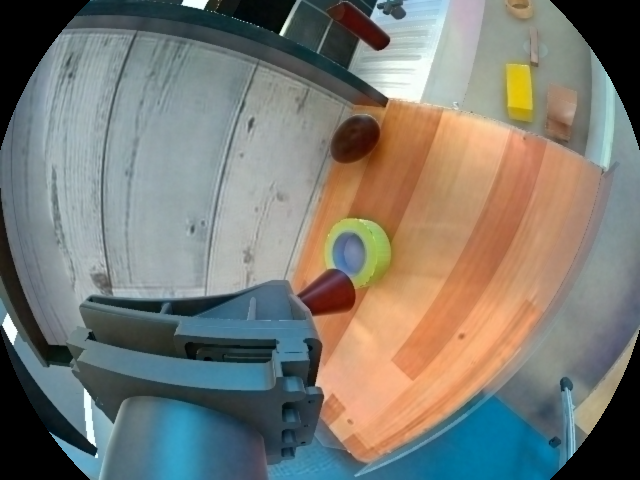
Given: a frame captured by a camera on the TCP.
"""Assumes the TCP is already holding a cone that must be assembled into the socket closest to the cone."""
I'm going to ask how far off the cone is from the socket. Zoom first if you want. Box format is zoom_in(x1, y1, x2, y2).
zoom_in(250, 180, 460, 390)
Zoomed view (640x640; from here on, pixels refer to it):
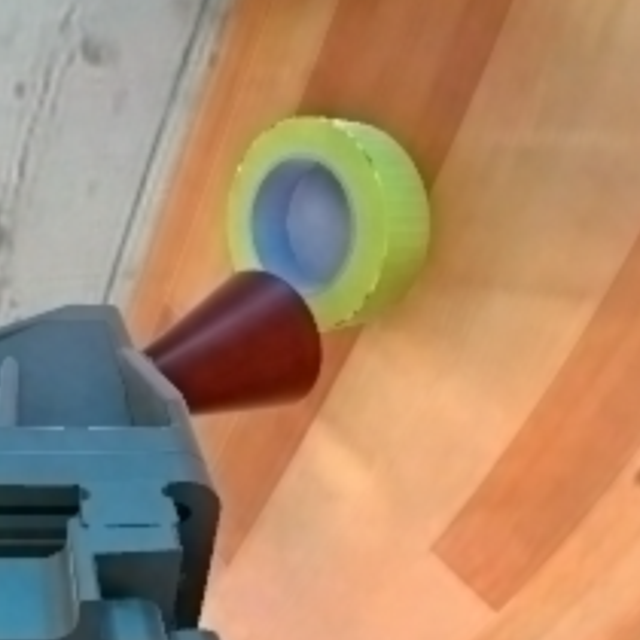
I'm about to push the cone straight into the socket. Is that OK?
Not yet. Tilt the cone's tail end 9° up in the image and 3° away from the camera, pivoting on its leading end. Shift the cone 30.9 mm up in the image and 3.9 mm away from the camera. Then slide it straight in.
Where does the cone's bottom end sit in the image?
(265, 338)
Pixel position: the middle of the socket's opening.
(298, 225)
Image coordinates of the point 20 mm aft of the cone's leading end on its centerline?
(213, 360)
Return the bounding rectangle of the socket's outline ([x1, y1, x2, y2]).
[251, 157, 351, 293]
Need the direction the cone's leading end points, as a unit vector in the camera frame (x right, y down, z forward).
[0.69, -0.12, 0.71]
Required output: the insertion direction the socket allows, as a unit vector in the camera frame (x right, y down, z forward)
[0.76, 0.02, 0.65]
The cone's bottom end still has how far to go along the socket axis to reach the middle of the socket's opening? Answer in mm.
22.4 mm
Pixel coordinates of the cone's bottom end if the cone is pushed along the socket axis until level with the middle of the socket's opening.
(319, 328)
